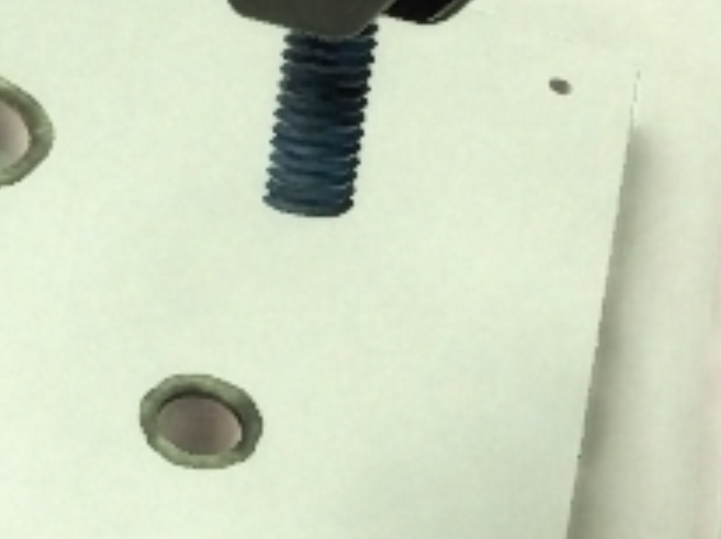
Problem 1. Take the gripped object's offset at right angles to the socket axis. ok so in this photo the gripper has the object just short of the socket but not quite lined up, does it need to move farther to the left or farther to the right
farther to the left
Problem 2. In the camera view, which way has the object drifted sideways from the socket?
To the right
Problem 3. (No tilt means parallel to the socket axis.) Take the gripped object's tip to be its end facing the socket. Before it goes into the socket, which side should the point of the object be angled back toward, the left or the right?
It should be angled back toward the left.
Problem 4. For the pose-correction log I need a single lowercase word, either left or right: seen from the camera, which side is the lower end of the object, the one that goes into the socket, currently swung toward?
right
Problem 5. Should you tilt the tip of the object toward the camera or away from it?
away
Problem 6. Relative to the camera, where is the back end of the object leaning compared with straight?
Away from the camera
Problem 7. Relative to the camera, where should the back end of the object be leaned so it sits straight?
Toward the camera
